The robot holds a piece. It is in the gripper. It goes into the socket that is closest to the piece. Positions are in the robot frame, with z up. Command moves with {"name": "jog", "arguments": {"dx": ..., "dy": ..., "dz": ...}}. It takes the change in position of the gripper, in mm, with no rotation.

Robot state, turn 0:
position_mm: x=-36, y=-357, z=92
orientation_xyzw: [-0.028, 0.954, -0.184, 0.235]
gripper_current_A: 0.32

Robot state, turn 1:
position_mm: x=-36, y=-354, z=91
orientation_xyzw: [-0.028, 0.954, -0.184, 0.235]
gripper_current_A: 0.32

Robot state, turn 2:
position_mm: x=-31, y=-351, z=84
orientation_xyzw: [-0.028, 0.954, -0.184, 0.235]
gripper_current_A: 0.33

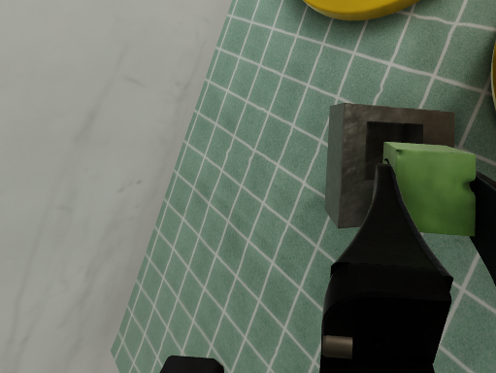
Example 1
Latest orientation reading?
[-0.028, 0.954, -0.184, 0.235]
